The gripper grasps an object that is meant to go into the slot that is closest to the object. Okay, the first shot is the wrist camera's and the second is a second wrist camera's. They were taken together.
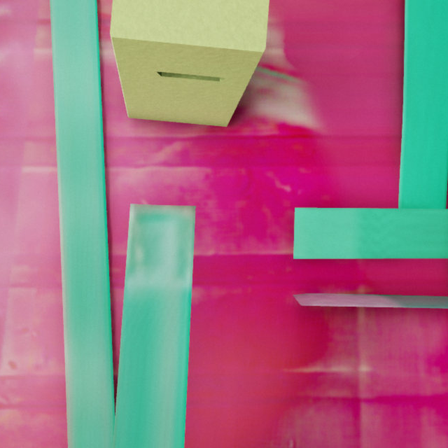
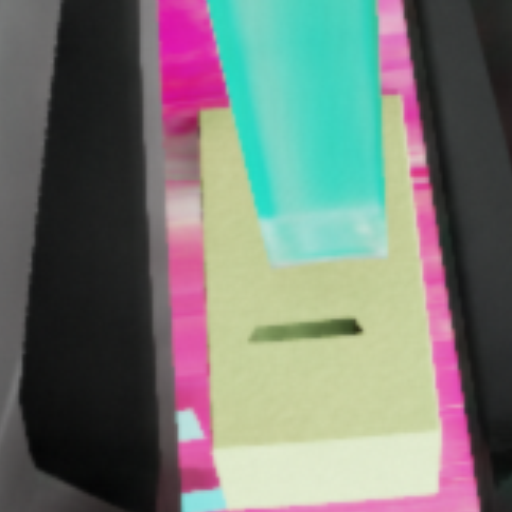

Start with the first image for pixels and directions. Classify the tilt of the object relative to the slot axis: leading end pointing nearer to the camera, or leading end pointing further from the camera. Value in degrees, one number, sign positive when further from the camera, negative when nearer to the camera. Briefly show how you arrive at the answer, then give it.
If it were straight, the object would be seen about 83° from end-on
It's seen about 74° from end-on
Its rear end leans 83 - 74 = 9° nearer to the camera, so its leading end points further from the camera
Answer: 9
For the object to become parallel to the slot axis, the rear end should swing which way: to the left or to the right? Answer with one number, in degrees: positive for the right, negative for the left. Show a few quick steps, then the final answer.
Leading end at [163, 203]
30 mm back along its center line: [154, 331]
If it were straight, that would be at [153, 330]
The difference has a component of 2.3 px to the right
At about 4.32 px/mm, that's 2.3 / 4.32 = 0.5 mm
Its rear end leans asin(0.5 / 30) = 1° that way, so its leading end points to the left
Answer: -1
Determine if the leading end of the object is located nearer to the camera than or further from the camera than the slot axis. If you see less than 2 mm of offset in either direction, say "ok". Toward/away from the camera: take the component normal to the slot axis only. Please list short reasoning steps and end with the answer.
The first image: leading end at [163, 203], slot at [190, 76]
The second image: leading end at [329, 262], slot at [305, 330]
Let g be the gap along the axis, d the offset away from the first image's camera, and s the offset to the right in the first image
s ≈ -4.3 mm
In the first image it looks 28.9 mm out along the axis: 0.94 g + 0.35 d + 0.01 s = 28.9
In the second image it looks 8.6 mm out along the axis: 0.43 g + 0.9 d + 0.02 s = 8.6
Solving: g = 33.1 mm, d = -6.2 mm
Answer: Nearer
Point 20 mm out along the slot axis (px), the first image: [184, 155]
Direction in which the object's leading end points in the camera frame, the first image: [0.06, -0.98, 0.18]
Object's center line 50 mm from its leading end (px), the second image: [310, 111]
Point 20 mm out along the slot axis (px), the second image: [298, 270]
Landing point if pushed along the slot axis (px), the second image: [337, 364]
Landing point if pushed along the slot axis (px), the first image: [174, 65]
